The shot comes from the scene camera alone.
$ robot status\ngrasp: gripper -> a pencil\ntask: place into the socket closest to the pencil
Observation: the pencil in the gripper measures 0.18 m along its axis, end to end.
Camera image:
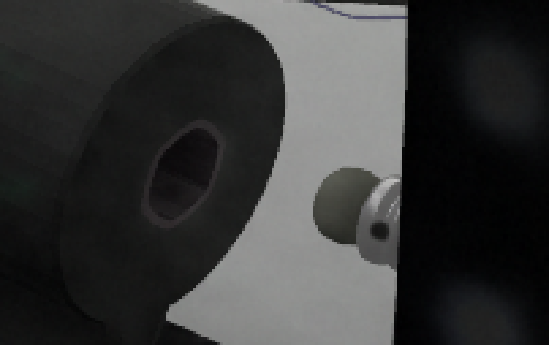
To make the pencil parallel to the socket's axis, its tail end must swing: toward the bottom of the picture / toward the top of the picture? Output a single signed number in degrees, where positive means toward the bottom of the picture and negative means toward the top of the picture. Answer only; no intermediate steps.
4
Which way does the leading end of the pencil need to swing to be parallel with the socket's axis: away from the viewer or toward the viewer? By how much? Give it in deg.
3° toward
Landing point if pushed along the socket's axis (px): (192, 137)
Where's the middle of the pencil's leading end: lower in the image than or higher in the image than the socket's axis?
Higher
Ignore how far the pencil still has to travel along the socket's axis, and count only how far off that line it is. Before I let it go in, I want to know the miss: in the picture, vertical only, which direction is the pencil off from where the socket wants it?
Up
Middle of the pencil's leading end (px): (321, 195)
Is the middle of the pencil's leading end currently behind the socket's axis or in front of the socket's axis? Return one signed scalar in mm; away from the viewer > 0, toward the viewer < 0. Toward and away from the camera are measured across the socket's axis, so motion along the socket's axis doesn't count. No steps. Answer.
-1.5
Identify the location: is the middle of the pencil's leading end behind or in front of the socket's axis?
In front
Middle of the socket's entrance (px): (184, 174)
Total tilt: 5°
